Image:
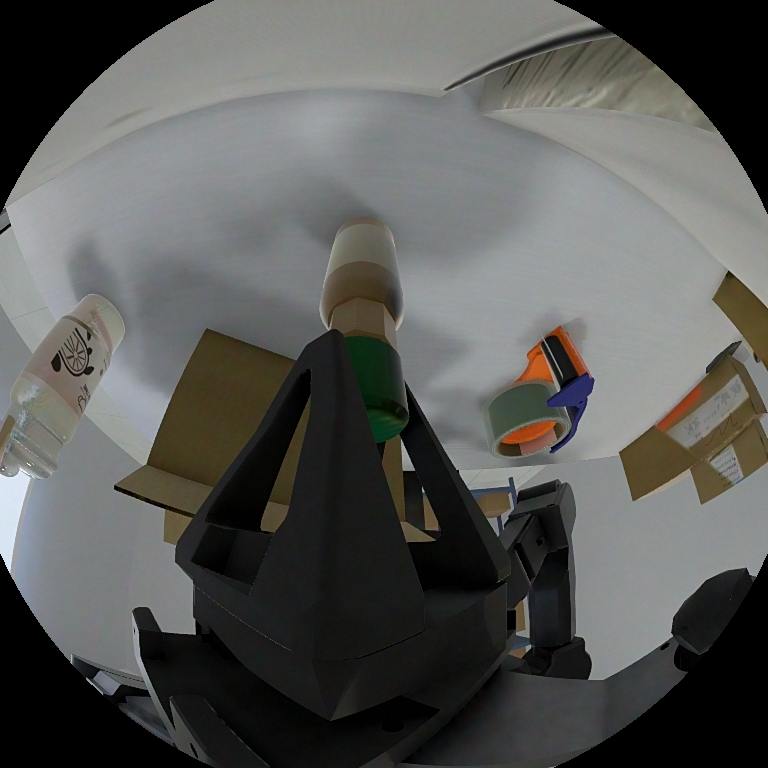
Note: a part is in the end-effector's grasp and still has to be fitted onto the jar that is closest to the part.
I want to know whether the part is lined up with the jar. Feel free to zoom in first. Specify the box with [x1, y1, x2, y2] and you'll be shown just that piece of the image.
[300, 310, 430, 440]
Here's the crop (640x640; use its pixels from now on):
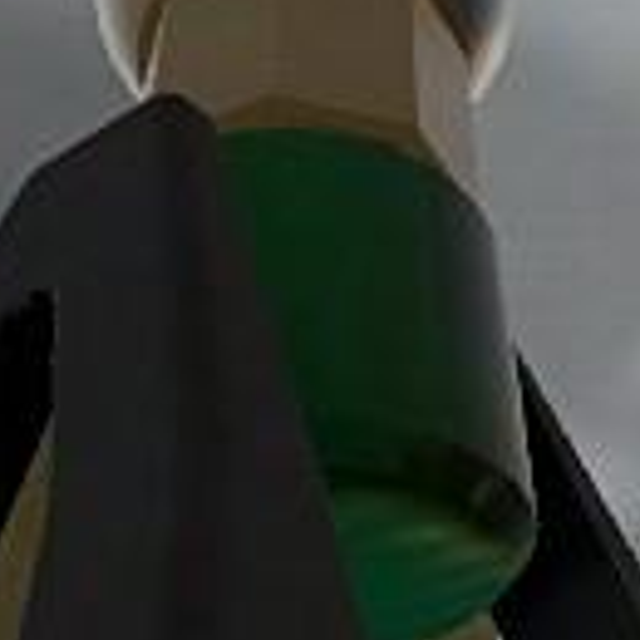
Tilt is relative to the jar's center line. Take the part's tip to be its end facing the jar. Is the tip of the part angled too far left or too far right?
Too far left
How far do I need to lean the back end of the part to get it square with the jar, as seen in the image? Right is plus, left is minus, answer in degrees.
-3°
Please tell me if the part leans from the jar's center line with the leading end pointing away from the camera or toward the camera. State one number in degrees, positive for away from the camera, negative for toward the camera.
-4
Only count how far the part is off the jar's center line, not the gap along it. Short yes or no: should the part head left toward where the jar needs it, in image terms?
No
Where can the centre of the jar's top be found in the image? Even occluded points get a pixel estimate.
(296, 236)
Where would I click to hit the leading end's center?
(282, 284)
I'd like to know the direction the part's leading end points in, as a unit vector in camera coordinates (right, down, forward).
[-0.07, -0.82, 0.56]
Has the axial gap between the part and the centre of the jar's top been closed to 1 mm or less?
no
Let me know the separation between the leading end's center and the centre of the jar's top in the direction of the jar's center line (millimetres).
5.1
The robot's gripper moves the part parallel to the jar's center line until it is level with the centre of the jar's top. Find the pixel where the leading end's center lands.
(284, 232)
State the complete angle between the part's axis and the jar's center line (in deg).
5
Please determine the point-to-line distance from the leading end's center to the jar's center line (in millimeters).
0.9
